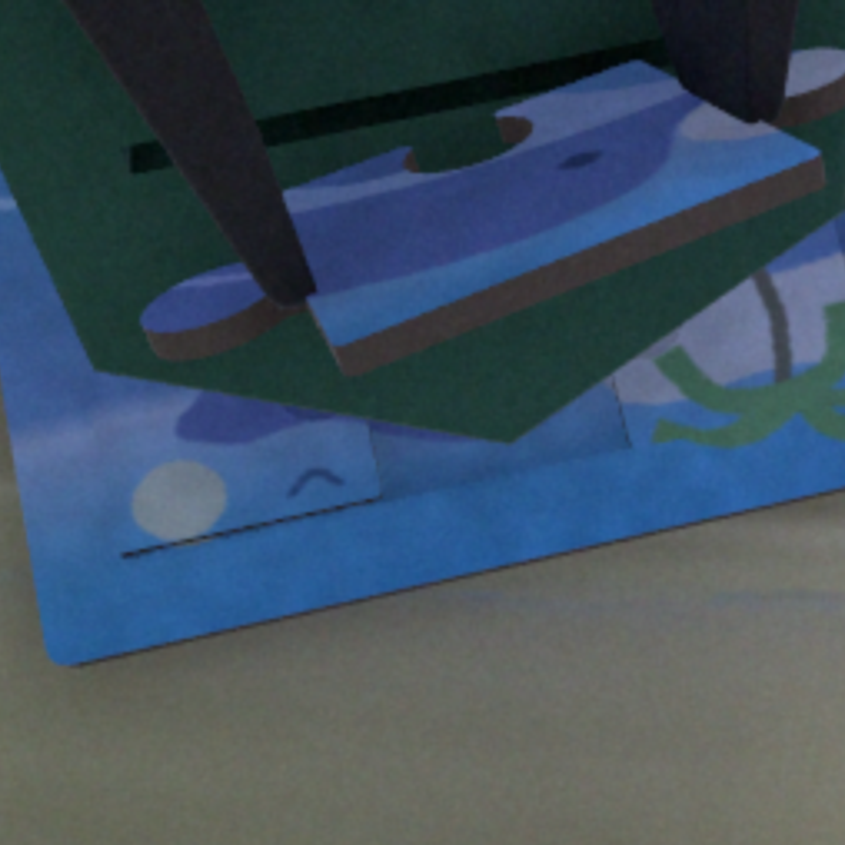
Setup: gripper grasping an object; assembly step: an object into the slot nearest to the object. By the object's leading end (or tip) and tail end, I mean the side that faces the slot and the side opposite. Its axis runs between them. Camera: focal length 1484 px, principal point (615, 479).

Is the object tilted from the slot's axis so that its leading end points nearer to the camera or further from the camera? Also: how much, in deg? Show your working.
Leading end at (454, 141)
30 mm back along its center line: (552, 228)
If it were straight, that would be at (507, 335)
The difference has a component of 79.6 px nearer to the camera
At about 9.8 px/mm, that's 79.6 / 9.8 = 8.1 mm
Its tail end leans asin(8.1 / 30) = 16° that way, so its leading end points further from the camera
So: Further, 16°
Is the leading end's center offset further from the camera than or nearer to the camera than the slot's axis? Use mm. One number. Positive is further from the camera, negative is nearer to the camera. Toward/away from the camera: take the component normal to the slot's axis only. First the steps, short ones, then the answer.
Leading end at (454, 141), slot at (441, 97)
Gap along the axis ≈ 13.9 mm
Pushed straight in, it lands at (434, 69)
Its miss has a component of 28.6 px nearer to the camera
Scale that way ≈ 8.67 px/mm
Offset = 28.6 / 8.67 = 3.3 mm
So: -3.3
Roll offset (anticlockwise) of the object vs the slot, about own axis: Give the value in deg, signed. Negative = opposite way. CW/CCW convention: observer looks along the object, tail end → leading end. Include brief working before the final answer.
Across its leading end, its midline runs from (258, 215) to (640, 71)
Matched to the slot, that would run from (253, 199) to (643, 87)
So it's rolled about 5° anticlockwise
So: 5
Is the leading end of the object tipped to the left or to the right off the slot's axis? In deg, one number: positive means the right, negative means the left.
-11
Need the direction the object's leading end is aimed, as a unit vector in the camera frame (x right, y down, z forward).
[-0.35, -0.42, 0.84]
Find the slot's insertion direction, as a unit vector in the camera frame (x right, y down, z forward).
[-0.22, -0.69, 0.69]
